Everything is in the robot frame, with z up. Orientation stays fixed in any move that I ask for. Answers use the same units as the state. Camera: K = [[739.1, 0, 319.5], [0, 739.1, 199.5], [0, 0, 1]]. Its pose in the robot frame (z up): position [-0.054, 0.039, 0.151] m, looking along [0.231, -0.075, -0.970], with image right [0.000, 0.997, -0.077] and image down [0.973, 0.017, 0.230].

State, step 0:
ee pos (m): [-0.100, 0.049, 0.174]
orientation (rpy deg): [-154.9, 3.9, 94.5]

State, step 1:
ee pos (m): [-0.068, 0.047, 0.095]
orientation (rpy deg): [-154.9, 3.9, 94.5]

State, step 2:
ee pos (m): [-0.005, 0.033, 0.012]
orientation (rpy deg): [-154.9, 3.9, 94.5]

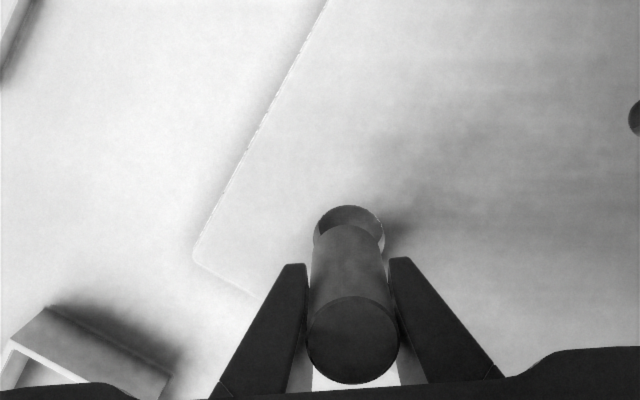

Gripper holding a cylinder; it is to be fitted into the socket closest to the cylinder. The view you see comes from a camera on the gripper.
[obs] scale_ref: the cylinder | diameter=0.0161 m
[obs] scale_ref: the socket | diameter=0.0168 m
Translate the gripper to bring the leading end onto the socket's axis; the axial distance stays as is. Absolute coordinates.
[-0.008, 0.033, 0.012]

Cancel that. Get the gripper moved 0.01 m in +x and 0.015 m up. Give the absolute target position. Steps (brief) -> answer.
Now at [-0.005, 0.033, 0.012]
Move by [0.010, 0.000, 0.015]
x: -0.005 + 0.010 = 0.005
y: 0.033 + 0.000 = 0.033
z: 0.012 + 0.015 = 0.027
=> [0.005, 0.033, 0.027]
